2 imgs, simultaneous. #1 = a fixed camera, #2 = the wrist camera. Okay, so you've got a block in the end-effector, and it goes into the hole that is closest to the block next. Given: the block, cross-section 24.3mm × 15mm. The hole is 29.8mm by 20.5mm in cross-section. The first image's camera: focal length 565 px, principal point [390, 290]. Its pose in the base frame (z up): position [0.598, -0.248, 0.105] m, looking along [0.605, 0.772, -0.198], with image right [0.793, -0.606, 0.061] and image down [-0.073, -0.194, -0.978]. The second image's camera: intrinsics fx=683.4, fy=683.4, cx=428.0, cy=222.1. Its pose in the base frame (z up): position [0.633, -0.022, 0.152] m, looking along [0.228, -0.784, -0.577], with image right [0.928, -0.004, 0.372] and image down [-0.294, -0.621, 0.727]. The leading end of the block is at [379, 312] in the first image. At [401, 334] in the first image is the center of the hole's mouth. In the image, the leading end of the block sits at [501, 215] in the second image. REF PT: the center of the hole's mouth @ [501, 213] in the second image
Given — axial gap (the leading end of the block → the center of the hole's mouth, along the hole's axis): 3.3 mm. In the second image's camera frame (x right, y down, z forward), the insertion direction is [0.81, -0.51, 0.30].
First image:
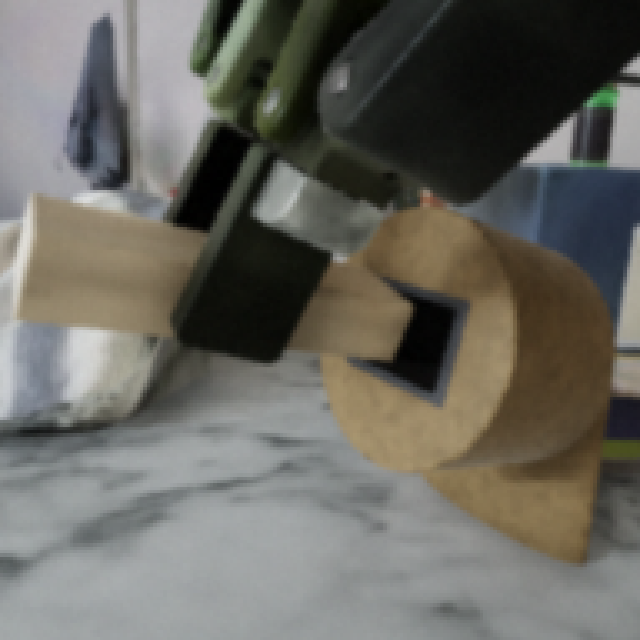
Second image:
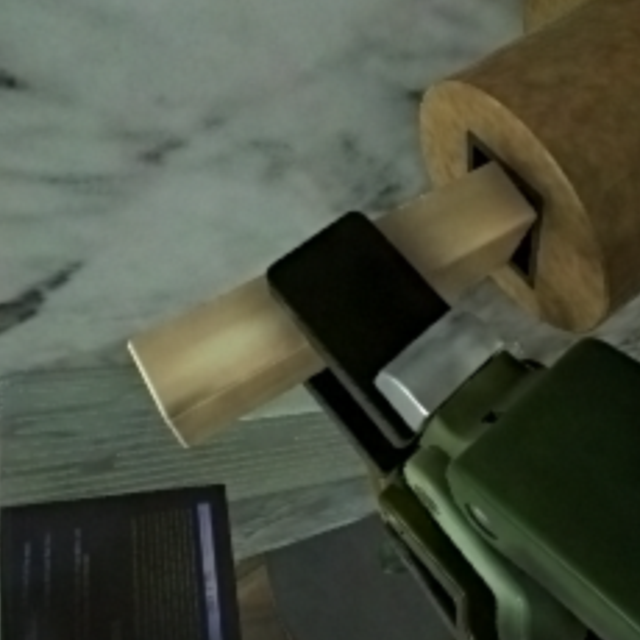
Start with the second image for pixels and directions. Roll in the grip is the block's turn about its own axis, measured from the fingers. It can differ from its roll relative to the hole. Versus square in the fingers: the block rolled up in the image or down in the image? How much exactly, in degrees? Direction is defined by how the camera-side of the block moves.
0°

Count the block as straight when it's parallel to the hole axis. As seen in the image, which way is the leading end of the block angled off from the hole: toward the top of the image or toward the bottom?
bottom

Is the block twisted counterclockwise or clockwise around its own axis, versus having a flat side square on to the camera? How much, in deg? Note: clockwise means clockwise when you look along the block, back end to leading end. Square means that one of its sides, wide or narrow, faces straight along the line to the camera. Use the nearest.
counterclockwise, 18°

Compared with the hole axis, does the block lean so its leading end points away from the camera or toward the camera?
away

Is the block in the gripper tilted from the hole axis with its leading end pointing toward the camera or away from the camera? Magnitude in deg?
away, 6°

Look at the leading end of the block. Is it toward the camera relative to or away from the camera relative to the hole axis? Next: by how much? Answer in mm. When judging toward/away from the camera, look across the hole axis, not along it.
toward, 7.2 mm

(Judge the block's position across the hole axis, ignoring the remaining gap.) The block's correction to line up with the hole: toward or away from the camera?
Away

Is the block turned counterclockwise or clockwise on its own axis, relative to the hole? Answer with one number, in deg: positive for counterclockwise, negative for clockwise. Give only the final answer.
-13
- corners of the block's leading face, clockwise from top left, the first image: [368, 267], [416, 306], [393, 363], [348, 317]
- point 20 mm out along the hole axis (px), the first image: [340, 325]
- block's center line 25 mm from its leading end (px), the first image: [291, 297]
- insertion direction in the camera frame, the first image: [0.71, 0.16, 0.69]
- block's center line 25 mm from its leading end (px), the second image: [406, 266]
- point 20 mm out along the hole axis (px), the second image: [431, 259]
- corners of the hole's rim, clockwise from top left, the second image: [473, 143], [535, 201], [527, 277], [474, 223]
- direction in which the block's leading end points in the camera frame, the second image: [0.82, -0.42, 0.39]
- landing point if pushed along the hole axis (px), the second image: [513, 207]
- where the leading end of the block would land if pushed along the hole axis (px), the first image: [389, 314]

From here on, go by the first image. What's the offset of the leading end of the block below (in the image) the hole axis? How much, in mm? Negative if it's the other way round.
-4.5
